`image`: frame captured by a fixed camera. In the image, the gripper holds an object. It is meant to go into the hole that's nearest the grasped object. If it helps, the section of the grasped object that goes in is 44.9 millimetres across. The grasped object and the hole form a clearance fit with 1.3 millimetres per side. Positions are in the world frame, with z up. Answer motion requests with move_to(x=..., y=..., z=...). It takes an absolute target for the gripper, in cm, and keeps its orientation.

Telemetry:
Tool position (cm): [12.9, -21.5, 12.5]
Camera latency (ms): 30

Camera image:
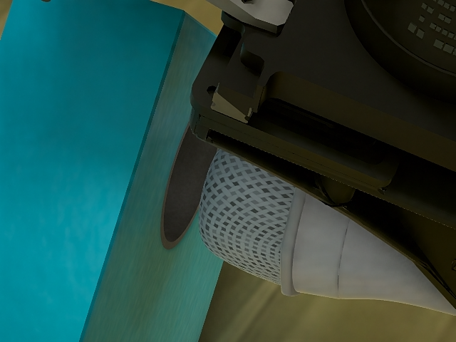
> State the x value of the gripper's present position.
12.9

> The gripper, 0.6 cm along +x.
move_to(x=13.5, y=-21.5, z=12.5)
